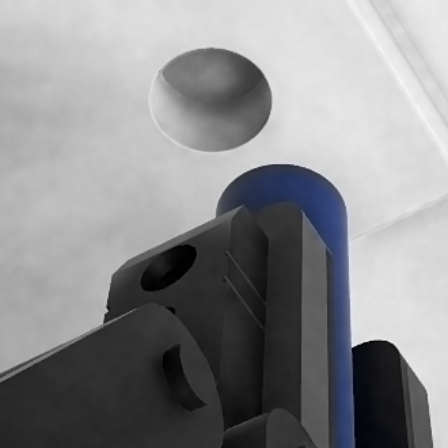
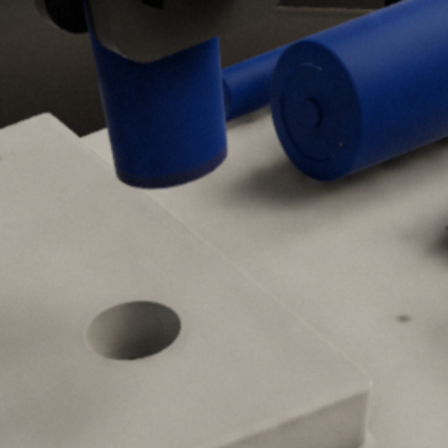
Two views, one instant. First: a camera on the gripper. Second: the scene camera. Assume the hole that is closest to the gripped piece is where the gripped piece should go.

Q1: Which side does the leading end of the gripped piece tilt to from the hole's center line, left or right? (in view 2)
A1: right
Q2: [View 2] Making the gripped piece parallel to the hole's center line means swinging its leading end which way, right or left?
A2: left
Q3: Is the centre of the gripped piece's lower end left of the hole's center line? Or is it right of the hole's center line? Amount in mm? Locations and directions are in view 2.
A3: right, 10 mm
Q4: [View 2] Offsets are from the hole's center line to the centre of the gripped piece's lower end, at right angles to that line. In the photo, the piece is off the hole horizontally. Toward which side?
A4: The right side
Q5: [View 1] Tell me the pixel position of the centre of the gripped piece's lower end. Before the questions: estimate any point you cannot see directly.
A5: (281, 216)
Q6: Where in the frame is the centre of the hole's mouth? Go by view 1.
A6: (210, 101)
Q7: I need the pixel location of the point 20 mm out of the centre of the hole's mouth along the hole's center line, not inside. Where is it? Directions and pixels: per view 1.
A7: (206, 181)
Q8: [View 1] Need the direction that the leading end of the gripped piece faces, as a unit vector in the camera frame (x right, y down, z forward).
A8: [-0.01, -0.52, 0.85]
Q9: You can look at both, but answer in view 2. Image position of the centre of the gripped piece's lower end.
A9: (170, 163)
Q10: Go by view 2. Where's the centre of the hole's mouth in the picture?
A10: (131, 328)
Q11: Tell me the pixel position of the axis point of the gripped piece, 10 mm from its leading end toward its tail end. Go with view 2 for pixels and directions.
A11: (161, 99)
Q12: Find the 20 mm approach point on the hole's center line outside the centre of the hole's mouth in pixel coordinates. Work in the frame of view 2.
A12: (115, 233)
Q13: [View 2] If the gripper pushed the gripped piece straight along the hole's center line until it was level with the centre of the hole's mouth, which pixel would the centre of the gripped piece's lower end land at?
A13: (186, 320)
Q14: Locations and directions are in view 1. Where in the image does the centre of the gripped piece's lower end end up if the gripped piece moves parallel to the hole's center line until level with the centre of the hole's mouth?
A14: (278, 91)
